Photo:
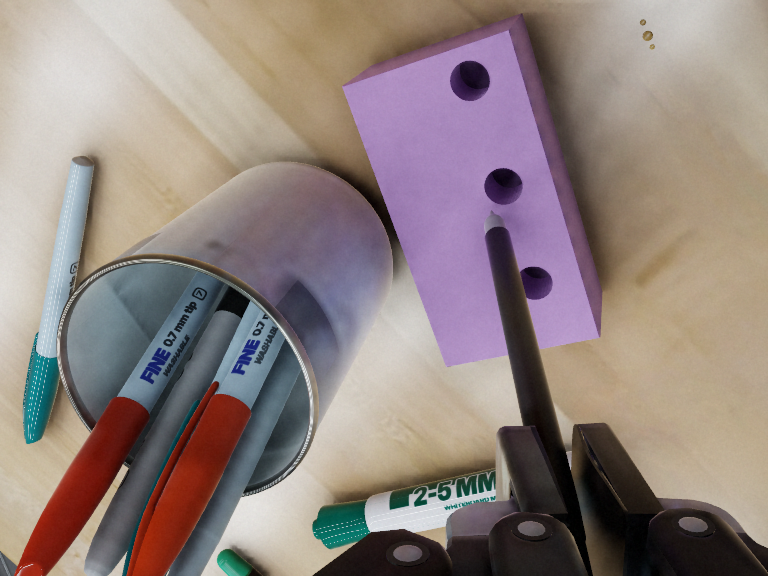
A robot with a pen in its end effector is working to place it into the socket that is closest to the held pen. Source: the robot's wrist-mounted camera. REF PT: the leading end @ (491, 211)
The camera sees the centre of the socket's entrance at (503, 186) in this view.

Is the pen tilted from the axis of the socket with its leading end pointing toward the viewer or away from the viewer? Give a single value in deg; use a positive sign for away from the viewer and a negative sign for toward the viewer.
-4.4
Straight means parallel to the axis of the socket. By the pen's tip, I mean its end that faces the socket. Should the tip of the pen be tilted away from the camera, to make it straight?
Yes
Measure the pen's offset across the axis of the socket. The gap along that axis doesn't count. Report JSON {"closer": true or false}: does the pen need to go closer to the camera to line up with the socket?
{"closer": true}
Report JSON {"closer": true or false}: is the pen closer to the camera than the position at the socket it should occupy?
{"closer": false}
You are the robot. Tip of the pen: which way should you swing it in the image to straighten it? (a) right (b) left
a
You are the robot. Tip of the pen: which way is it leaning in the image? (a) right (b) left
b
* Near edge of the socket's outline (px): (510, 169)
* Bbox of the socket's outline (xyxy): [484, 168, 522, 204]
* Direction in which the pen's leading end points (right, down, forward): [-0.01, -0.57, 0.82]
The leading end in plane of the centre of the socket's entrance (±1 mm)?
Yes
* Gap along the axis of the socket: 0.7 mm
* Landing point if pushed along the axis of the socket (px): (491, 210)
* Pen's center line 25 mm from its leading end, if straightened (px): (478, 242)
